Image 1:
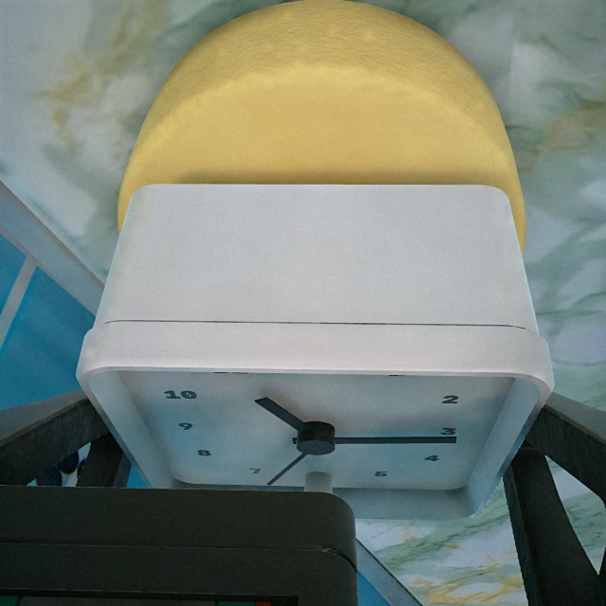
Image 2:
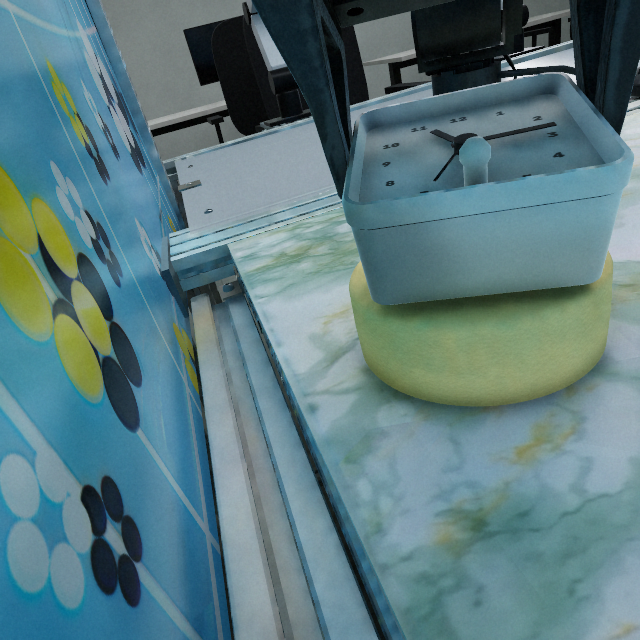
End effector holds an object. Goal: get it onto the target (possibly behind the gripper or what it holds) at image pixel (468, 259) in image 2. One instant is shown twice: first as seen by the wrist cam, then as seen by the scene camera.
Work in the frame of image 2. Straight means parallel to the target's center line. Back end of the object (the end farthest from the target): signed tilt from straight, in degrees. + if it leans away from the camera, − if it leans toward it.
-11.8°
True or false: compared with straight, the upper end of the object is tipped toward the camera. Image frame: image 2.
True
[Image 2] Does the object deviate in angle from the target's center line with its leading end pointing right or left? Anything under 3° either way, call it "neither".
neither
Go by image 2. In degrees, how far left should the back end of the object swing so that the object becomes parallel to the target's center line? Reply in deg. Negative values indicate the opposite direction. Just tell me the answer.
1.5
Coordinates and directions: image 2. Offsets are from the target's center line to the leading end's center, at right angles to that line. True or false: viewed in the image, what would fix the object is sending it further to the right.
False
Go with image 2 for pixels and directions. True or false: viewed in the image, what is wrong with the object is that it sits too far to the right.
True
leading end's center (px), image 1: (320, 290)
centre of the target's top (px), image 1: (318, 259)
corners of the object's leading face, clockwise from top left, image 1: (124, 178), (515, 179), (457, 368), (189, 364)
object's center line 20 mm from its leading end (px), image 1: (318, 363)
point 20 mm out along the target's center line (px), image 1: (314, 316)
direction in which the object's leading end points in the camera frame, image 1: [0.04, -0.83, 0.55]
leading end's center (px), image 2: (469, 235)
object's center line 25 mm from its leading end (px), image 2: (467, 178)
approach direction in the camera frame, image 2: [0.22, 0.85, 0.48]
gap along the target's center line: 10.5 mm
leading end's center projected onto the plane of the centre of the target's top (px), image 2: (471, 259)
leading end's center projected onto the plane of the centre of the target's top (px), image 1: (321, 261)
